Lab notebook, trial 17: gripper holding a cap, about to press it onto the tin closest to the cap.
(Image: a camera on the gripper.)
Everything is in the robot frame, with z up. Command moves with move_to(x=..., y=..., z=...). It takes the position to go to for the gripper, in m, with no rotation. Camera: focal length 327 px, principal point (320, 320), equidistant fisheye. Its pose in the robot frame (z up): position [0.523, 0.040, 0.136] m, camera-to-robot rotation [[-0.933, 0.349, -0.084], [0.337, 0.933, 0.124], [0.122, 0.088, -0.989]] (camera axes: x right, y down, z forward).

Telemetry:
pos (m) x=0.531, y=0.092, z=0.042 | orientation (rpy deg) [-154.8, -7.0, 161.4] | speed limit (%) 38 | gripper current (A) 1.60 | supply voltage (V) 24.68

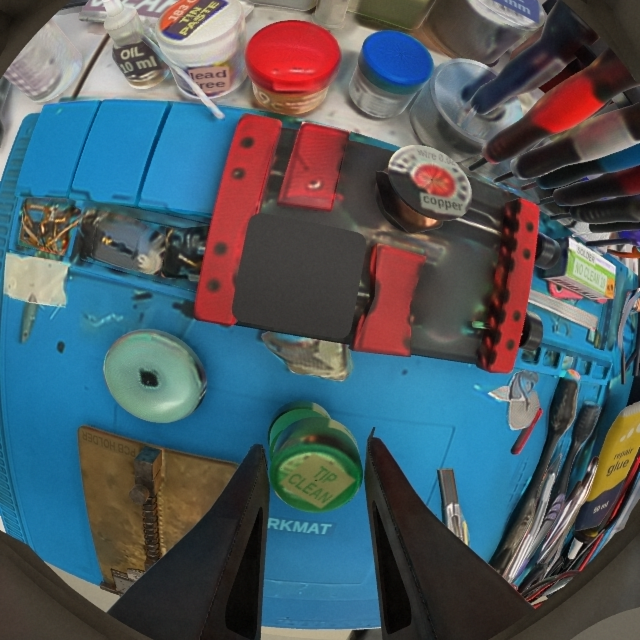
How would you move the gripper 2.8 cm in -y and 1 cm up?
move_to(x=0.531, y=0.064, z=0.052)
